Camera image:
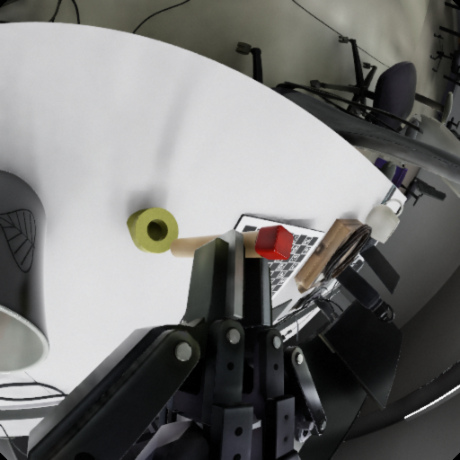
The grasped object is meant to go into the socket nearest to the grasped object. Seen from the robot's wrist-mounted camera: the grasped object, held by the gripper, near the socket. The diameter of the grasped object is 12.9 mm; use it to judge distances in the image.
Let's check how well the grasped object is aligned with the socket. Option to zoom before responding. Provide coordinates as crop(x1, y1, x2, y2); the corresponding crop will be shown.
crop(120, 190, 230, 300)
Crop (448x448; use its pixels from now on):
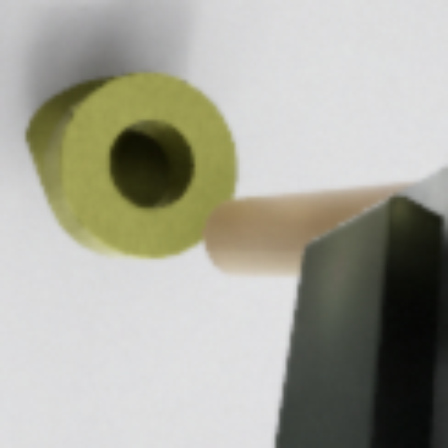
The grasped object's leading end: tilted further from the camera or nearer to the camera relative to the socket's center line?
Nearer
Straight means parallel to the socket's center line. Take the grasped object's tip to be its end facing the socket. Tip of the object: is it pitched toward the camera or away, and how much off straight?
Toward, 5.0°
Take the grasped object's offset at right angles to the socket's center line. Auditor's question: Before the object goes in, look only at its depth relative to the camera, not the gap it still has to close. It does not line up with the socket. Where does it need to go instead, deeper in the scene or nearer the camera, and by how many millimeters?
Nearer the camera, 5.9 mm
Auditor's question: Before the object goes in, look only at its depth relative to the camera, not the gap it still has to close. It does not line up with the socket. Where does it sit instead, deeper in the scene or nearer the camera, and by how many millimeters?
Deeper in the scene, 5.9 mm
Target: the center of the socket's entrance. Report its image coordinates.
(152, 164)
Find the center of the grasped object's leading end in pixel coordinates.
(239, 237)
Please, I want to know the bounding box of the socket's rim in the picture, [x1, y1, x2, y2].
[109, 119, 193, 208]
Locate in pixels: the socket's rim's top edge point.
(143, 120)
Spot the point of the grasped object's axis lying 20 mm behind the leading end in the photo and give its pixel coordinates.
(301, 234)
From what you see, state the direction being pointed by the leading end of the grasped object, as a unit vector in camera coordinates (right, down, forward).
[-0.65, 0.09, 0.76]
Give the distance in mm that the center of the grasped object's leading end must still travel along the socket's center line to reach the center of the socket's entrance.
19.9 mm
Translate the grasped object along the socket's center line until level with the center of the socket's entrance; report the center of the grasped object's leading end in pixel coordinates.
(199, 240)
